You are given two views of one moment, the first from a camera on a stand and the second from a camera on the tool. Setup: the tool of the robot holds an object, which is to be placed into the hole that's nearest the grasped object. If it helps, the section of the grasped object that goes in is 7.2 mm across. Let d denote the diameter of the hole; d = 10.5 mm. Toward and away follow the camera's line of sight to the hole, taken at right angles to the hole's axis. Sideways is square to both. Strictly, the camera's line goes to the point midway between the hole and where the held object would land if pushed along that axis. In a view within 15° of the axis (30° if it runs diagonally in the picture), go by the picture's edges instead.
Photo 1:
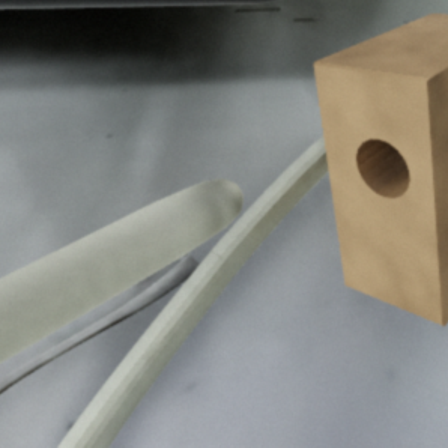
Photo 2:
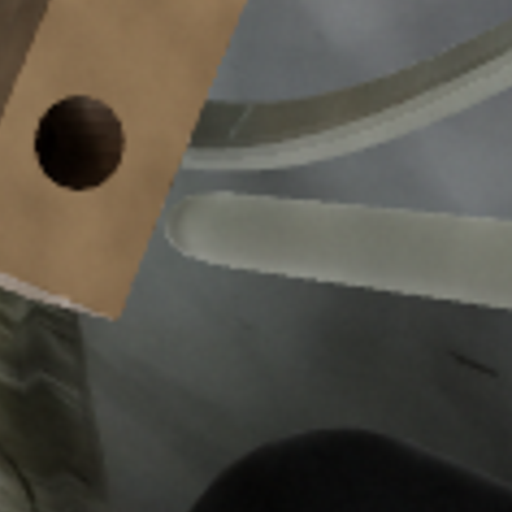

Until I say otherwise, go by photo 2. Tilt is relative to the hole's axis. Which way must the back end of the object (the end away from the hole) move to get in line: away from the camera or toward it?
Toward it
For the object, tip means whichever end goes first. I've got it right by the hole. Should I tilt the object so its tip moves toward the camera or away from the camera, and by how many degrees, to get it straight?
Tip away from the camera, 8.6°
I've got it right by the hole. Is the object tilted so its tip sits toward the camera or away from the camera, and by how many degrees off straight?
Tip toward the camera, 8.6°
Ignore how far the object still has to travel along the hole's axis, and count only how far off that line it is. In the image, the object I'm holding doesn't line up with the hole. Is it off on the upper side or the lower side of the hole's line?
lower
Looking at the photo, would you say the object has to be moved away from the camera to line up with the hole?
No
